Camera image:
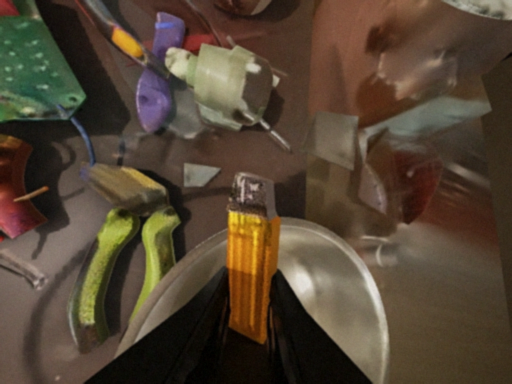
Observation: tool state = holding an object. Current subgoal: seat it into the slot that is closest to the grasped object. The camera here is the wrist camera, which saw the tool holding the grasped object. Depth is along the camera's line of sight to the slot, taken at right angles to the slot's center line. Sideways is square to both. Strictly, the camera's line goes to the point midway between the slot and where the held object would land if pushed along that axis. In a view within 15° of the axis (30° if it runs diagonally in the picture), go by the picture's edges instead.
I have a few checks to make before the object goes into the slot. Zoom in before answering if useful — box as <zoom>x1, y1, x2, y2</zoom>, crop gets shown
<zoom>120, 130, 350, 360</zoom>
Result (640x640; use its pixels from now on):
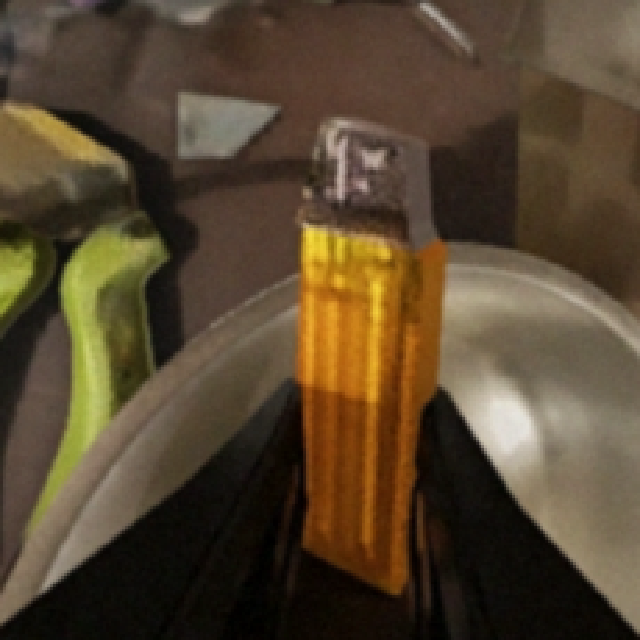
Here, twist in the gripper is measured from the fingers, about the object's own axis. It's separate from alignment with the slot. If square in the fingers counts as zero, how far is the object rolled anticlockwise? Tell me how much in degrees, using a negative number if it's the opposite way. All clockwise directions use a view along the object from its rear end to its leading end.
-26
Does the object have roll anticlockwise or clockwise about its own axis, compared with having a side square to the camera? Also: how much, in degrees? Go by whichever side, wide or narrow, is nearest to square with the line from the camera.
clockwise, 25 degrees
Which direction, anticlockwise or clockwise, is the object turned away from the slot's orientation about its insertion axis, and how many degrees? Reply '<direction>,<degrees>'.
clockwise,34
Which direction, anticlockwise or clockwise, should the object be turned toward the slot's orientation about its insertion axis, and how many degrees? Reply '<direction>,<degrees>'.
anticlockwise,34
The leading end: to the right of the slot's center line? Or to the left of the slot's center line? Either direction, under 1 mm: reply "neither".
left
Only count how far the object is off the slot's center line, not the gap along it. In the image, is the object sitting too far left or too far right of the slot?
Left
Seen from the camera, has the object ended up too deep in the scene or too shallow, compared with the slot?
Too shallow
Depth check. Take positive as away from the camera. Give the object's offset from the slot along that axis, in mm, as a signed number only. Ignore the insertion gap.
-2
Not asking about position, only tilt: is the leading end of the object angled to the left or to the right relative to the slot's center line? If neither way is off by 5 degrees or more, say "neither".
right
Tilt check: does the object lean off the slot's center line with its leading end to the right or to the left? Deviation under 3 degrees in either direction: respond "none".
right
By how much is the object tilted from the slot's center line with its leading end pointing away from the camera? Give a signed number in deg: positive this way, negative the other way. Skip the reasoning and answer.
-1
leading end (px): (354, 548)
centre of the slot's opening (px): (365, 560)
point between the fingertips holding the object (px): (358, 412)
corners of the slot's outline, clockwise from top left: (301, 517), (422, 536), (435, 606), (297, 589)
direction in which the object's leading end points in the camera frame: [-0.09, 0.98, 0.16]
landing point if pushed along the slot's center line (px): (349, 559)
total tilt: 14 degrees
